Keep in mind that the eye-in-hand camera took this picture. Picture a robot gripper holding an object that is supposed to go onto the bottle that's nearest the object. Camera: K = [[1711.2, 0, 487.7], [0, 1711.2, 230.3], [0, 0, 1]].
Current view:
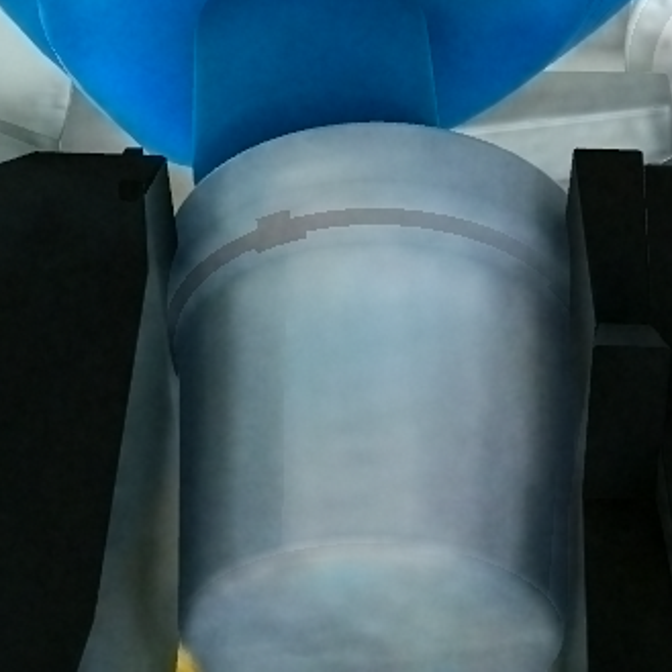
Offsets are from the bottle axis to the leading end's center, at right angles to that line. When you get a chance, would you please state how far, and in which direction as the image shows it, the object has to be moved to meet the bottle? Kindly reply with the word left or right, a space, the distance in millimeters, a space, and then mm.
left 3.5 mm
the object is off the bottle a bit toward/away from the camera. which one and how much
toward, 1.6 mm
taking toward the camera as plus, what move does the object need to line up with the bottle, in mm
-1.6 mm
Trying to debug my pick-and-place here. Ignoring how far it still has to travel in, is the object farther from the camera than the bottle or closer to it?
Closer
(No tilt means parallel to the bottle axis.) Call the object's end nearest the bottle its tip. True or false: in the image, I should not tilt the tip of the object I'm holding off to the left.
False
